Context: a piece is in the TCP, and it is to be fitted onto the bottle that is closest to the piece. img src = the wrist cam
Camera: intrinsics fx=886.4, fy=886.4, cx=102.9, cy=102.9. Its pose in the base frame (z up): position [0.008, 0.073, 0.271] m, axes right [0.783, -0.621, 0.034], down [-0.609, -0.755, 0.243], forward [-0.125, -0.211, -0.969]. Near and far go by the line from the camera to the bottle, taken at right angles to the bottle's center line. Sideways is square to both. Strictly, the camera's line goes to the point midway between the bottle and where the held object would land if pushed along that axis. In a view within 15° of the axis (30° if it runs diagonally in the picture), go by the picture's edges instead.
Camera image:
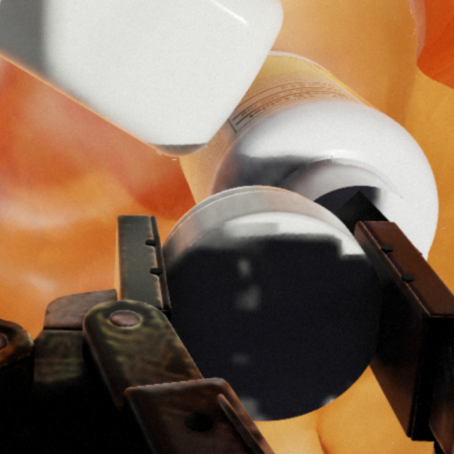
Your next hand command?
Shift the piece 19.6 mm right and 19.7 mm farther from the camera. Then push it straight on.
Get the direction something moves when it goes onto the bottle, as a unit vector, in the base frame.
[0.00, 0.00, -1.00]
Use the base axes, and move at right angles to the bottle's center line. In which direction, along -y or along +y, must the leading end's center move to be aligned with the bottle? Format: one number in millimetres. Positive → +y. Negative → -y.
-21.8
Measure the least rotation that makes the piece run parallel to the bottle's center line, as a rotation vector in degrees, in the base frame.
[0, 2, 0]
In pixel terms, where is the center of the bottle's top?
[354, 255]
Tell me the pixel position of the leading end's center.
[252, 276]
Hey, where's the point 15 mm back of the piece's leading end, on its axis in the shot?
[267, 316]
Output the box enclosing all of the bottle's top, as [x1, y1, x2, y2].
[280, 184, 428, 323]
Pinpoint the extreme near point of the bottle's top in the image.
[319, 196]
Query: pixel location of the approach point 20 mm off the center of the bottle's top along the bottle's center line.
[386, 298]
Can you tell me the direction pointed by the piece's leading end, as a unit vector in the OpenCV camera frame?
[-0.01, -0.26, 0.97]
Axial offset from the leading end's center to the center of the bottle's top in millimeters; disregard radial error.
23.3 mm
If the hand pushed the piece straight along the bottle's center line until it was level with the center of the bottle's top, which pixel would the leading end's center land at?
[230, 229]
